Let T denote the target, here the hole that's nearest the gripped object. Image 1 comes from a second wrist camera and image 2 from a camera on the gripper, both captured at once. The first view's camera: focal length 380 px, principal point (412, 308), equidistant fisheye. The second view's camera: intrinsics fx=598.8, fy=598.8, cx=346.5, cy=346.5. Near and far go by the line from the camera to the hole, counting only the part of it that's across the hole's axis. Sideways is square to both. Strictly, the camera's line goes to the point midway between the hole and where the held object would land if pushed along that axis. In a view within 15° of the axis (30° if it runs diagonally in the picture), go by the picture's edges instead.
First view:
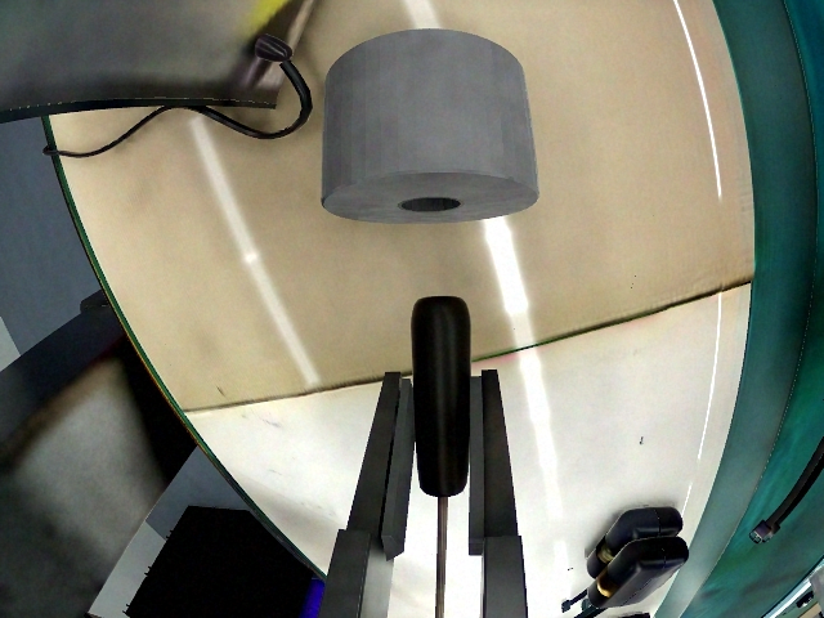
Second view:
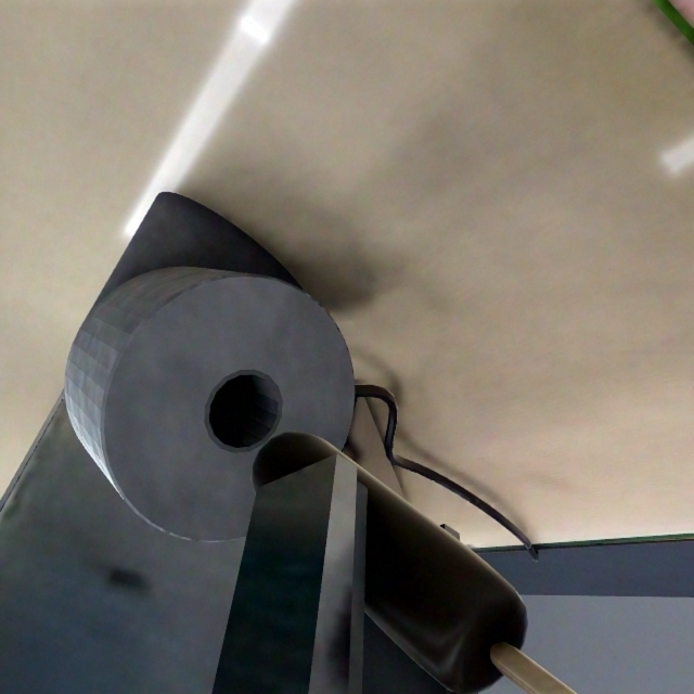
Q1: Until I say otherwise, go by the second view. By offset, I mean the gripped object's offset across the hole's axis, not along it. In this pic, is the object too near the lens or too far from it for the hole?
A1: Too near

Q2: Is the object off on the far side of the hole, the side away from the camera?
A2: No

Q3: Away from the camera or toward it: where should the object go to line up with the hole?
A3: Away from it

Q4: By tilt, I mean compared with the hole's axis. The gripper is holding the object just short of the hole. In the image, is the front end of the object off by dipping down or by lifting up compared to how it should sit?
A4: up

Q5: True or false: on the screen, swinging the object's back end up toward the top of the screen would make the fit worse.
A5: False

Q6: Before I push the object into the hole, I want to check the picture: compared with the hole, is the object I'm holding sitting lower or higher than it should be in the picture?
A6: lower
